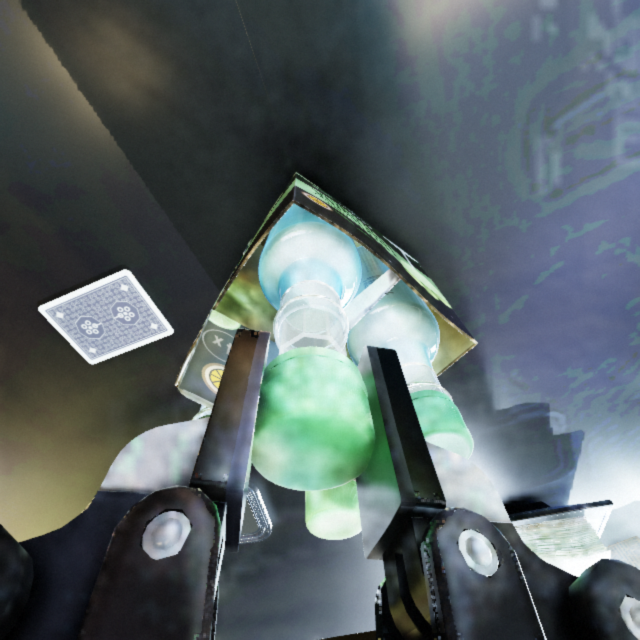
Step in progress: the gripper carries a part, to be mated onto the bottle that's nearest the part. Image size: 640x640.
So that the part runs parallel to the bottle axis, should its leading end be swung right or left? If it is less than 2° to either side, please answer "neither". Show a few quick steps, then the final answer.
Leading end at (311,388)
10 mm back along its center line: (311,420)
If it were straight, that would be at (311,420)
The difference has a component of 0.2 px right
At about 4.65 px/mm, that's 0.2 / 4.65 = 0.0 mm
Its back end leans asin(0.0 / 10) = 0° that way
Answer: neither
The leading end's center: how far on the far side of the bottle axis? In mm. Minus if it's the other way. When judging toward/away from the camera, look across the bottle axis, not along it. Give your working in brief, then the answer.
Leading end at (311,388), bottle at (311,361)
Gap along the axis ≈ 16.2 mm
Pushed straight on, it lands at (310,349)
Its miss has a component of 12.1 px toward the camera
Scale that way ≈ 2.82 px/mm
Offset = 12.1 / 2.82 = 4.3 mm
Answer: -4.3
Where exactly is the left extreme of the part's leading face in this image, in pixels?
(259,389)
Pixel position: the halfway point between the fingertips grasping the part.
(312,367)
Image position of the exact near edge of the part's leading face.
(310,345)
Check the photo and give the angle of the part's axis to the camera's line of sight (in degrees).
42°
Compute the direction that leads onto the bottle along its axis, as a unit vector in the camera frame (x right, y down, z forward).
[-0.03, -0.50, 0.87]
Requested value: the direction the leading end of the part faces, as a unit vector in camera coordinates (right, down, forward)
[-0.03, -0.50, 0.86]
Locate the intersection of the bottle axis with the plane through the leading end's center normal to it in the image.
(311,401)
